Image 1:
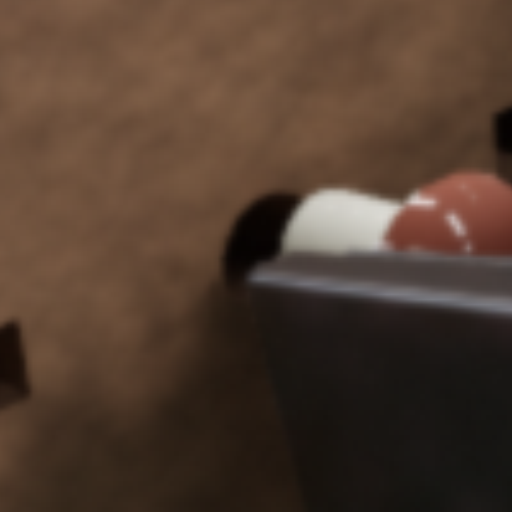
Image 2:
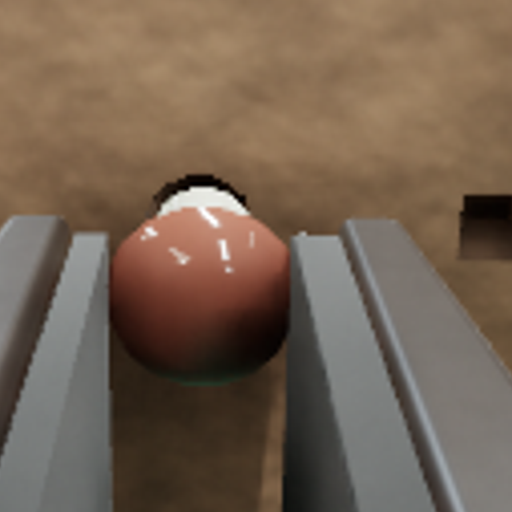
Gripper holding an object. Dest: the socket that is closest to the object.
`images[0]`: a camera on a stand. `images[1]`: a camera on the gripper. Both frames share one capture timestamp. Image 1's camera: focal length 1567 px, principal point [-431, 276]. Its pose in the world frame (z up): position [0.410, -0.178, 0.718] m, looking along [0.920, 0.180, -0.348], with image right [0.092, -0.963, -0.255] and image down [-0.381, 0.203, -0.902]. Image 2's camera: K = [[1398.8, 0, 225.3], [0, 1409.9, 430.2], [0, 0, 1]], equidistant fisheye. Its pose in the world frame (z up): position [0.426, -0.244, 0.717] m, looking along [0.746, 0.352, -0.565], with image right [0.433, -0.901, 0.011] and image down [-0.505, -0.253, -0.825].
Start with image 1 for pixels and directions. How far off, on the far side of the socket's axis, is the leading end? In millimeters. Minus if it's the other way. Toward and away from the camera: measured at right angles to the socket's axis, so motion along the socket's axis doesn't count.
-1

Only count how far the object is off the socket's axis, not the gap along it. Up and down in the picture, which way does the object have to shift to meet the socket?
Down

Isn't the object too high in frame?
Yes

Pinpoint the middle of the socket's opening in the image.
[270, 250]

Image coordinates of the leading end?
[324, 243]

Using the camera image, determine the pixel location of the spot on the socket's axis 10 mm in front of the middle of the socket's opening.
[397, 290]

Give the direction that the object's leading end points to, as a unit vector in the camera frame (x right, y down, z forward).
[-0.35, -0.25, 0.90]

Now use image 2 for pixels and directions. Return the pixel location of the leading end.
[203, 232]

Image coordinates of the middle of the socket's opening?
[199, 224]

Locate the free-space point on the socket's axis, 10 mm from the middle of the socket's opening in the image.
[197, 291]

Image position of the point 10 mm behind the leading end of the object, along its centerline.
[202, 303]

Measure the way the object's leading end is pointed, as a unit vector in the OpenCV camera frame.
[-0.01, -0.57, 0.82]

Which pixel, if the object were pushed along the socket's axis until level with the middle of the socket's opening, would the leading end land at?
[203, 205]

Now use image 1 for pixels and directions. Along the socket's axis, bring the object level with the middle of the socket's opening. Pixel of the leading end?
[272, 227]

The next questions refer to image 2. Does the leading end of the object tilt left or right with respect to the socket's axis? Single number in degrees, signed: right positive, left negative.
0

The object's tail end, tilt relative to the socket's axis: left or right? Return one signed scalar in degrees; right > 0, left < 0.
0
